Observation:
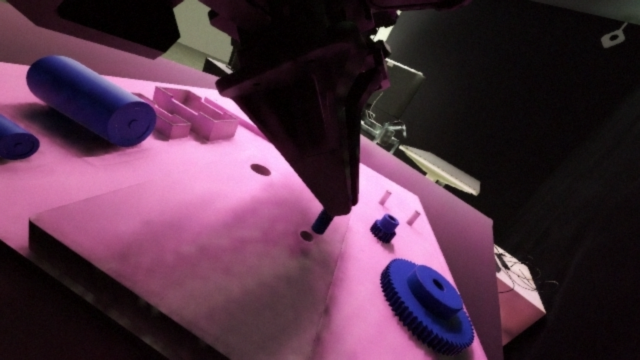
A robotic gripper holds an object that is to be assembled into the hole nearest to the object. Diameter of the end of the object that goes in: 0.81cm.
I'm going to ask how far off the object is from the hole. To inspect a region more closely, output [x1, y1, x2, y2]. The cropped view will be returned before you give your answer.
[260, 180, 360, 280]
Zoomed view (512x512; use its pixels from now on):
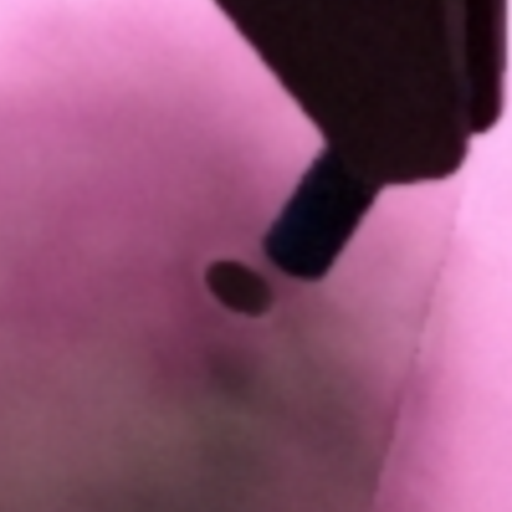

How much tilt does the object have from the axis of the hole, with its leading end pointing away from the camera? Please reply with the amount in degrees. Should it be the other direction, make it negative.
-2.0

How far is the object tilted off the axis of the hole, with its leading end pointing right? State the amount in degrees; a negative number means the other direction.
-1.1

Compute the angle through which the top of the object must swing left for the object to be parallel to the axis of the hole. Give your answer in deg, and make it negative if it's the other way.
+1.1

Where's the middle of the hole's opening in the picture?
(240, 287)

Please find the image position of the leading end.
(294, 257)

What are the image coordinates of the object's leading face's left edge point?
(263, 236)

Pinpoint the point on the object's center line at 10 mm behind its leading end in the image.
(338, 189)

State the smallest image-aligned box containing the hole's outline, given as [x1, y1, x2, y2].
[206, 260, 274, 315]

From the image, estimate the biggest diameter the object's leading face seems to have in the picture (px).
73

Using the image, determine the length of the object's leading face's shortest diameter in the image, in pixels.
37

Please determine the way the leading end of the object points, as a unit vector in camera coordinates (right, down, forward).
[-0.48, 0.81, 0.33]

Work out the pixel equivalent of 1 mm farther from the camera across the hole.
4.9

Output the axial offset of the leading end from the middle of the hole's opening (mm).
9.3

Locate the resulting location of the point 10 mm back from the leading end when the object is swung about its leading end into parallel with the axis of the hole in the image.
(335, 189)

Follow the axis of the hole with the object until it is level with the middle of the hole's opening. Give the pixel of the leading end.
(257, 316)
